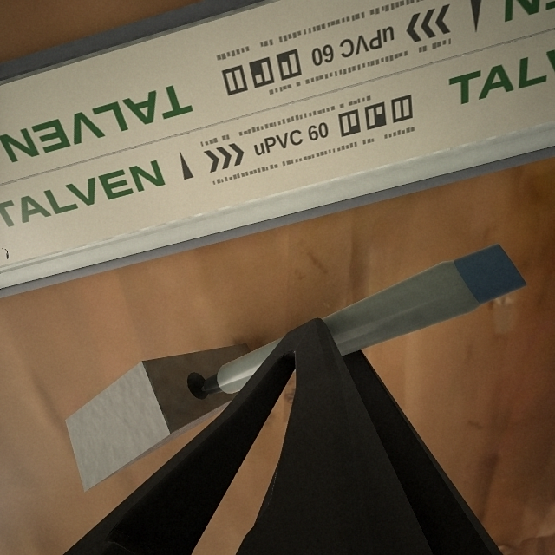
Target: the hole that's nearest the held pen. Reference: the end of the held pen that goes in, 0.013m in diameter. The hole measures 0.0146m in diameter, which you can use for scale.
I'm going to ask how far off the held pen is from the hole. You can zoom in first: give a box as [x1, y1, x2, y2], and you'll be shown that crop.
[160, 300, 290, 430]
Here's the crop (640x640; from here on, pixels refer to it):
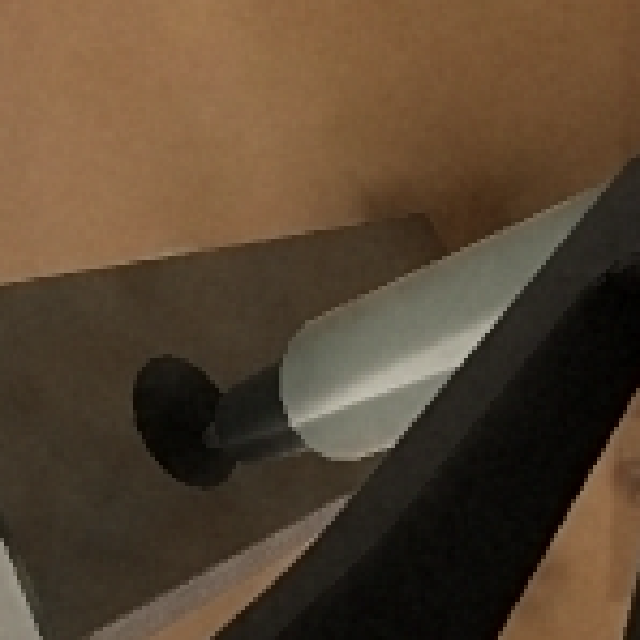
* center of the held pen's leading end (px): (209, 437)
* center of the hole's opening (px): (187, 420)
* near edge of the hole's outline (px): (146, 447)
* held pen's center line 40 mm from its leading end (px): (448, 341)
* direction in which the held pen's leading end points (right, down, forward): [-0.68, 0.45, 0.58]
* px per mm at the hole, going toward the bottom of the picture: 9.7
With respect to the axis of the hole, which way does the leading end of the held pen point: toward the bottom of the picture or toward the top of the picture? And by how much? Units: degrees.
up, 7°
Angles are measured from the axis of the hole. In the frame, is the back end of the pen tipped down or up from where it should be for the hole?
down
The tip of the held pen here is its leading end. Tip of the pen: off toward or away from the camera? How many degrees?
Away, 24°
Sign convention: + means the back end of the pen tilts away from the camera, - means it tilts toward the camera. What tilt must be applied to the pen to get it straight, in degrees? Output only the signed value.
+24
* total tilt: 25°
